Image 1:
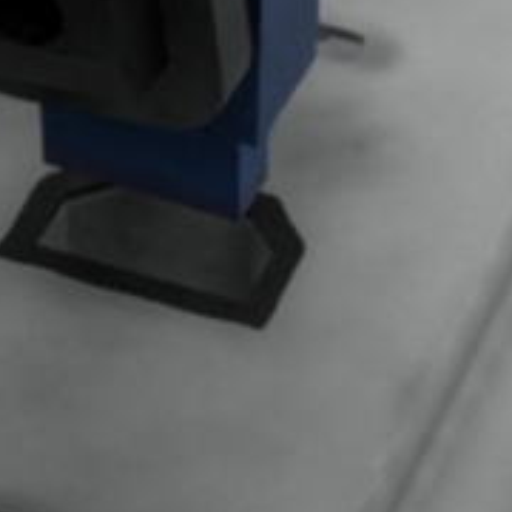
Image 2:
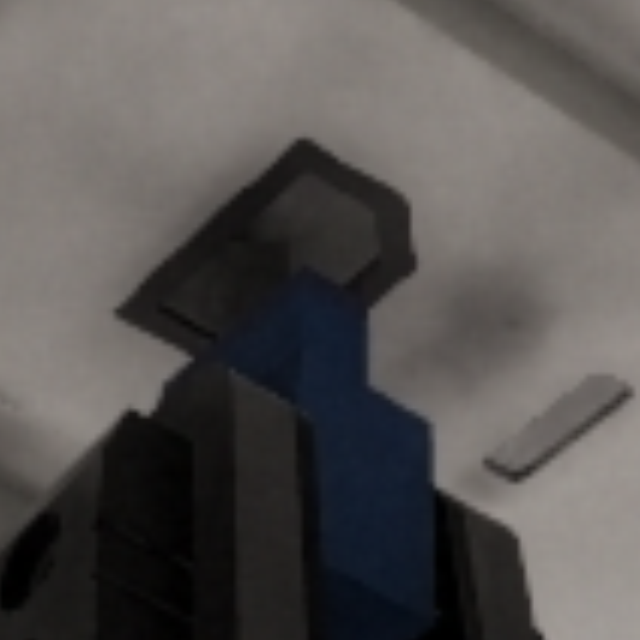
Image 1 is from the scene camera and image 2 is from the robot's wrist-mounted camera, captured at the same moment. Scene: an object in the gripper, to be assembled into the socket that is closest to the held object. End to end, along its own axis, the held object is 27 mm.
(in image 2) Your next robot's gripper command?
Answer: It's lined up and straight, so push it straight in.

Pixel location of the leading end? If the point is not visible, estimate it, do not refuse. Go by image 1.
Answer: [160, 162]

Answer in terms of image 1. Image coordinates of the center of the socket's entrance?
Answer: [165, 233]

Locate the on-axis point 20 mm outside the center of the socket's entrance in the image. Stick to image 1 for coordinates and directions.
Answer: [158, 46]

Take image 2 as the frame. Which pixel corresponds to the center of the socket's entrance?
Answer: [279, 274]

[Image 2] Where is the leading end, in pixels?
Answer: [273, 350]

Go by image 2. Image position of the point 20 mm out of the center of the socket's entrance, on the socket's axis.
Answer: [271, 479]

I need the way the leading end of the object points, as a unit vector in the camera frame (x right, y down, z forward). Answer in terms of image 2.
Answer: [0.02, -0.62, 0.79]

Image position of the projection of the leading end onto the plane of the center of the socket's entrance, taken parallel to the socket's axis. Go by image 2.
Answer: [276, 272]

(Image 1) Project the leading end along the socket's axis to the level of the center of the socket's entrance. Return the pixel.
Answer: [163, 235]
